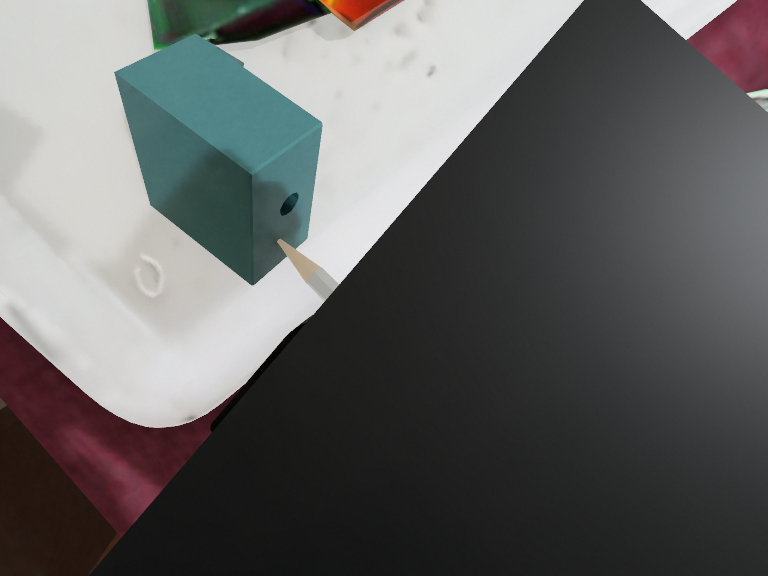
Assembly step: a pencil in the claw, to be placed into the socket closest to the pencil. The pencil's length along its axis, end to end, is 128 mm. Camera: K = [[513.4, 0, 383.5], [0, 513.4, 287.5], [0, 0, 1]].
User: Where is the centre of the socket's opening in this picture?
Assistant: [289, 204]
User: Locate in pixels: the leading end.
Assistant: [278, 240]
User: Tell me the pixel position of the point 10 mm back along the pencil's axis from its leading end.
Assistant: [304, 265]
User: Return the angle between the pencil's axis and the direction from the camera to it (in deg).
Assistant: 68 degrees
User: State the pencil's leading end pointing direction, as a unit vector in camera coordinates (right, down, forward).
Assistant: [-0.71, -0.68, 0.17]
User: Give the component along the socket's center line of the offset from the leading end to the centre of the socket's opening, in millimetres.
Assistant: 0.2 mm
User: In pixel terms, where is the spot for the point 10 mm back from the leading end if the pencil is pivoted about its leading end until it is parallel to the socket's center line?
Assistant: [307, 262]
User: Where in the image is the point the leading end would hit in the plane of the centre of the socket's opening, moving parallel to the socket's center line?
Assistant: [278, 240]
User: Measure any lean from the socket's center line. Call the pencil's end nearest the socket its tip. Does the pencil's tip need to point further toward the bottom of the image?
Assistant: Yes
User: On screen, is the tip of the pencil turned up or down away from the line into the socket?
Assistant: up
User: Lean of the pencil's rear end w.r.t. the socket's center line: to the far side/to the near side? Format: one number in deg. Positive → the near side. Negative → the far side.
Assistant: 0
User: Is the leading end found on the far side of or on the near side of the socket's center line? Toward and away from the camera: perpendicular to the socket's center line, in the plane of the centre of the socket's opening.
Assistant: Far side
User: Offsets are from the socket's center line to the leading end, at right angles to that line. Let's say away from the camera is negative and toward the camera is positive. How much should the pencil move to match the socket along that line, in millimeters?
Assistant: +8.4 mm
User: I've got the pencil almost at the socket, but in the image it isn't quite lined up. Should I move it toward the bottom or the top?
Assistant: top
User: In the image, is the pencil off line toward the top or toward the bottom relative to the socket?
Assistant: Toward the bottom
